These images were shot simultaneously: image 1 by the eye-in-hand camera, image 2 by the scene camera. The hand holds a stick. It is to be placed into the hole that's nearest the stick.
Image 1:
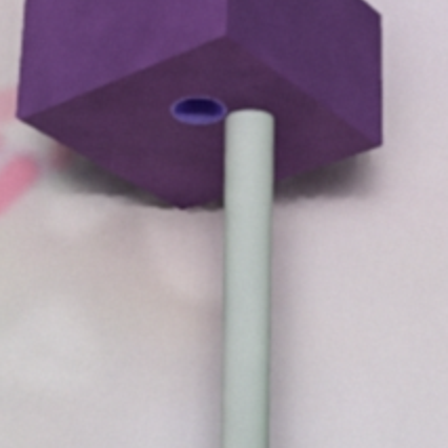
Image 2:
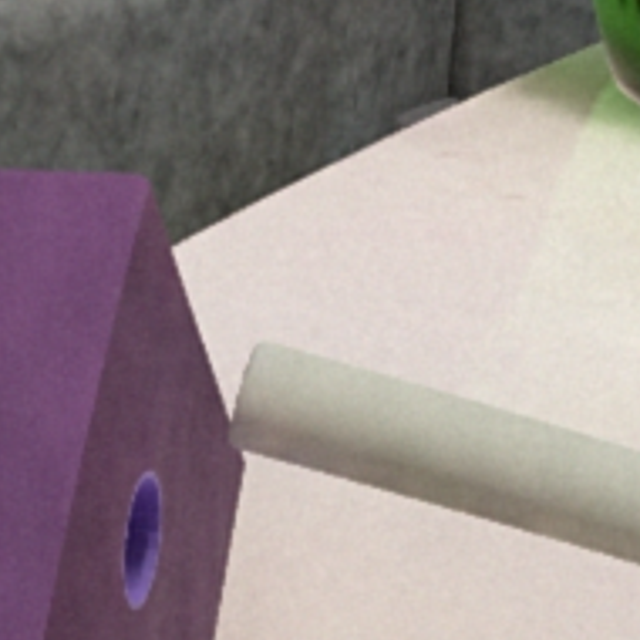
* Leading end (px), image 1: (249, 116)
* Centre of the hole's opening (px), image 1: (198, 110)
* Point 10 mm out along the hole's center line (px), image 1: (197, 162)
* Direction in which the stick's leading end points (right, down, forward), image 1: [0.02, -0.99, 0.10]
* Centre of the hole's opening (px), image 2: (143, 539)
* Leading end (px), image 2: (242, 392)
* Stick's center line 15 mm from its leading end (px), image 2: (446, 450)
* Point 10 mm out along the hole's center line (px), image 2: (285, 555)
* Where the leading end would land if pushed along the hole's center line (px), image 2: (172, 386)
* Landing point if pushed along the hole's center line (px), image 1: (250, 89)
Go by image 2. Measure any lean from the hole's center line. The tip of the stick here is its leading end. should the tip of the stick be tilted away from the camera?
yes
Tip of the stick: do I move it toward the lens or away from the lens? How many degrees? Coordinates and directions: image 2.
Away from the lens, 6°
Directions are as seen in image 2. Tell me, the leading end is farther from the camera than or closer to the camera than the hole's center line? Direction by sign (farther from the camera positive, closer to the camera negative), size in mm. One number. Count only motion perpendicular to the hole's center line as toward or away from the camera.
+3.7
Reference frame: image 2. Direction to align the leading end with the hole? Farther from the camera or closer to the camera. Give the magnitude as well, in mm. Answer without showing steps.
3.7 mm closer
